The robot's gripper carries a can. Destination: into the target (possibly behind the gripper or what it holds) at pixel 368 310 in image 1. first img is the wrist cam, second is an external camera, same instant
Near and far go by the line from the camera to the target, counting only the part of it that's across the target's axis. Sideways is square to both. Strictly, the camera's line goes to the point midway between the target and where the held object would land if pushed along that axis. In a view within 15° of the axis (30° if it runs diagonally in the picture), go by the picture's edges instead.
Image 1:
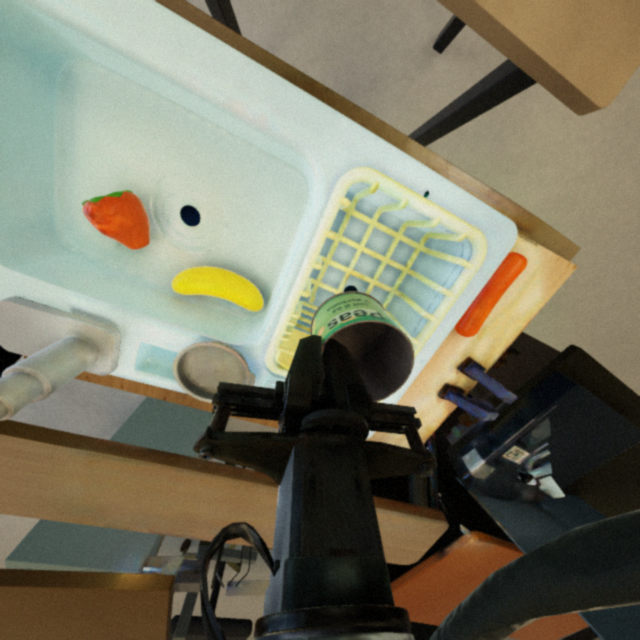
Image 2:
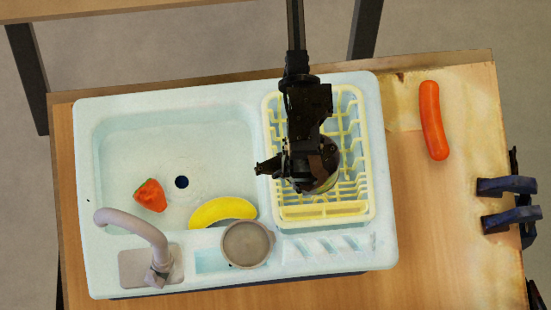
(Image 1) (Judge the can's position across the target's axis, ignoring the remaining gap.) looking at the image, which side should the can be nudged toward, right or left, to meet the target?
right
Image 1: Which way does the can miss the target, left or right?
left
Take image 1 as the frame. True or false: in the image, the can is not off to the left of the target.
False
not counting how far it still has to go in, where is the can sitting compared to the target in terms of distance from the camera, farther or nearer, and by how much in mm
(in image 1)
farther, 4.9 mm
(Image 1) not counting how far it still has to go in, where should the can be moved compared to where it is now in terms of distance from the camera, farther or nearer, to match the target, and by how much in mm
nearer, 4.9 mm
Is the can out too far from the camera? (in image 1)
Yes
